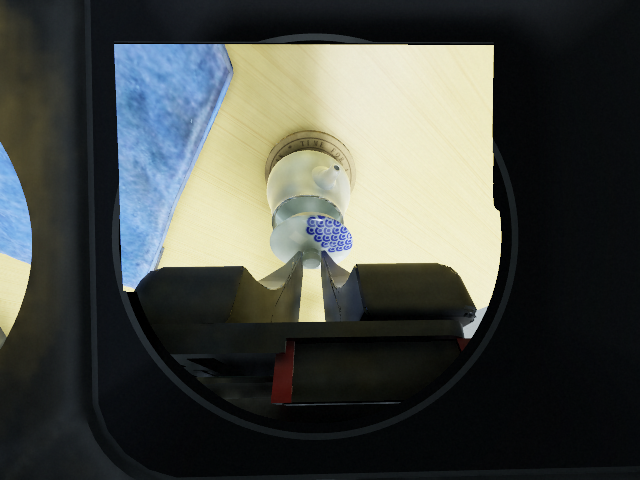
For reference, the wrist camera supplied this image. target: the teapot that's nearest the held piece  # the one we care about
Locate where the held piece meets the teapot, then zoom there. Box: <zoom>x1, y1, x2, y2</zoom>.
<zoom>250, 160, 400, 310</zoom>
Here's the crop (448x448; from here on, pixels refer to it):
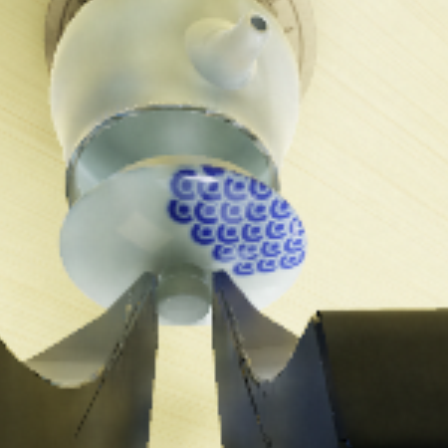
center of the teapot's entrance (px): [173, 197]
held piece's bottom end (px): [184, 224]
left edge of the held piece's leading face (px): [87, 222]
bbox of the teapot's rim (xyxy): [72, 111, 272, 265]
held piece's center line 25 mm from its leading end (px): [182, 300]
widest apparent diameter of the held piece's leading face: 192 px
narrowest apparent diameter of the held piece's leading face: 130 px
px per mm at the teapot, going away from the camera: 2.6
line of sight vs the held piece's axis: 48°
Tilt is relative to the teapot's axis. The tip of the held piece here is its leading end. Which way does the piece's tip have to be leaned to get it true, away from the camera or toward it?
Away
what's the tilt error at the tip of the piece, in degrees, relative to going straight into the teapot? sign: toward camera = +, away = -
+5°
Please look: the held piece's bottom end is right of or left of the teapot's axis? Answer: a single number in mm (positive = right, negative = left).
3.1
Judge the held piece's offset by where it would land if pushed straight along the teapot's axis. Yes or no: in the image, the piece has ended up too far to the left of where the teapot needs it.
No
